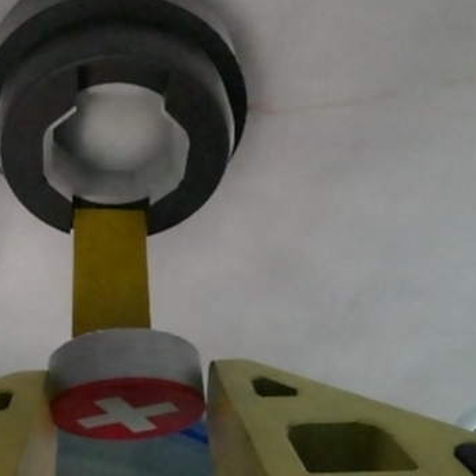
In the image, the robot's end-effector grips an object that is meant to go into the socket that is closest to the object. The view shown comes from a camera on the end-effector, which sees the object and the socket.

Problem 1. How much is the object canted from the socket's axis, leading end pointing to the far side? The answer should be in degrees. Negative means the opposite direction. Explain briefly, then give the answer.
If it were straight, the object would be seen about 53° from end-on
It's seen about 66° from end-on
Its rear end leans 66 - 53 = 13° to the far side, so its leading end points to the near side
=> -13
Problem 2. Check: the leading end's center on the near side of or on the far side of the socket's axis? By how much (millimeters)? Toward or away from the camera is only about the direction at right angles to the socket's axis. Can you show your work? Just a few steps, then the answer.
Leading end at (124, 361), socket at (116, 150)
Gap along the axis ≈ 38.6 mm
Pushed straight in, it lands at (114, 192)
Its miss has a component of 42.3 px to the far side
Scale that way ≈ 4.34 px/mm
Offset = 42.3 / 4.34 = 9.7 mm
=> 9.7 mm to the far side
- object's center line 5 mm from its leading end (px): (125, 394)
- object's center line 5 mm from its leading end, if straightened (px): (126, 390)
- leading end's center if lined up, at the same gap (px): (127, 316)
